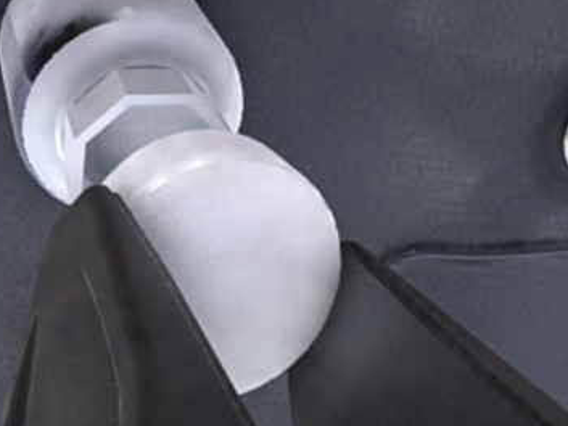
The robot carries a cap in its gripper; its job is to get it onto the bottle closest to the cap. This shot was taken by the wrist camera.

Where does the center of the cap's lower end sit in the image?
(190, 243)
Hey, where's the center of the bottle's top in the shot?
(153, 167)
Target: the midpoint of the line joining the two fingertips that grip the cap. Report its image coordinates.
(197, 229)
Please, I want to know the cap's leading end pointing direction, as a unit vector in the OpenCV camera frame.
[-0.28, -0.25, 0.93]
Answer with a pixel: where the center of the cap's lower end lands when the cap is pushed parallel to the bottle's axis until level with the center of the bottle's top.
(154, 160)
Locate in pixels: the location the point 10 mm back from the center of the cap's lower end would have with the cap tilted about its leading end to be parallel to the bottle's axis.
(214, 297)
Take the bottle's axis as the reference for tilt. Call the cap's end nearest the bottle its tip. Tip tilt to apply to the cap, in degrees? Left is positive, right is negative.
-7.5°
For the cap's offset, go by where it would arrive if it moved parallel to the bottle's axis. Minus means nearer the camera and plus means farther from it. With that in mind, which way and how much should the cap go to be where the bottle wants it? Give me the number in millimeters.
+0.8 mm
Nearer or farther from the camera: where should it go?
farther
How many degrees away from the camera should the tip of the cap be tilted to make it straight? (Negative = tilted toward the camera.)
-8.6°
